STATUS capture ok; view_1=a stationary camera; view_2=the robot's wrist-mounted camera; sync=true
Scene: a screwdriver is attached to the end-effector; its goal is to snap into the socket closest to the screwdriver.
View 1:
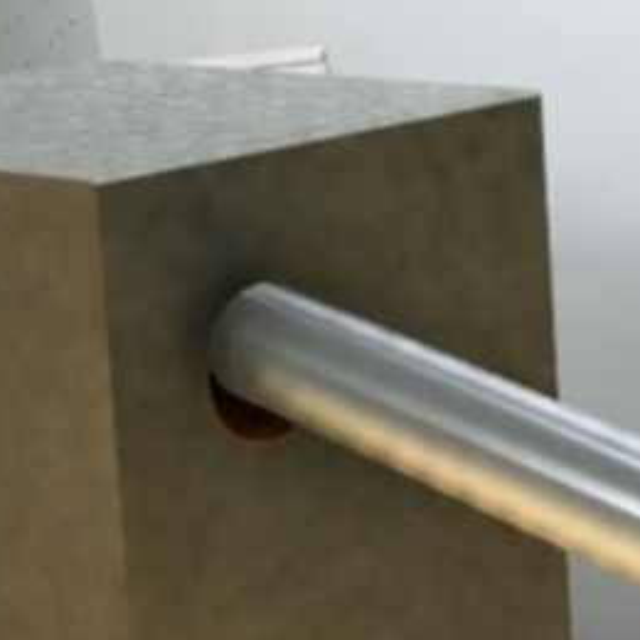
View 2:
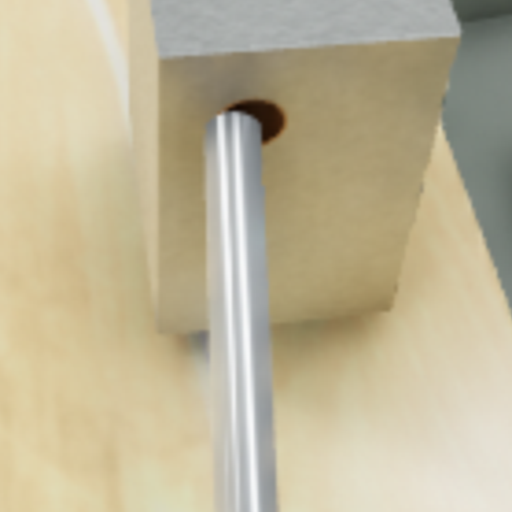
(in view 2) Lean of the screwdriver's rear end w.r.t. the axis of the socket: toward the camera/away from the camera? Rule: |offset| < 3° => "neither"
away

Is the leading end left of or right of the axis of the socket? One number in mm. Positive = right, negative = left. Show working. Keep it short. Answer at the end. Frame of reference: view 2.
Leading end at (232, 125), socket at (249, 124)
Gap along the axis ≈ 2.4 mm
Pushed straight in, it lands at (229, 111)
Its miss has a component of 17.0 px left
Scale that way ≈ 7.07 px/mm
Offset = 17.0 / 7.07 = 2.4 mm
Answer: -2.4

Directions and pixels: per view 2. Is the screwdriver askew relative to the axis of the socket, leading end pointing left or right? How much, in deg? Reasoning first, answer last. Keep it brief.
Leading end at (232, 125)
50 mm back along its center line: (243, 475)
If it were straight, that would be at (293, 449)
The difference has a component of 55.7 px left
At about 8.35 px/mm, that's 55.7 / 8.35 = 6.7 mm
Its rear end leans asin(6.7 / 50) = 8° that way, so its leading end points right
Answer: right, 8°

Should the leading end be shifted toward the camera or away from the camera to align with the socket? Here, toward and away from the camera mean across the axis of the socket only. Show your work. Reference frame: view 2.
View 2: leading end at (232, 125), socket at (249, 124)
View 1: leading end at (254, 337), socket at (267, 368)
Let g be the gap along the axis, d the offset away from view 2's camera, and s the offset to the right in view 2
s ≈ -2.4 mm
In view 2 it looks -0.4 mm out along the axis: 0.77 g + 0.64 d + 0.01 s = -0.4
In view 1 it looks -1.9 mm across the axis (down is positive): 0.87 d - 0.49 s = -1.9
Solving: g = 2.5 mm, d = -3.5 mm
Answer: away
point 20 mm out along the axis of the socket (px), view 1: (476, 399)
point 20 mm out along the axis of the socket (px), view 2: (272, 238)
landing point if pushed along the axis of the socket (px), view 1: (229, 333)
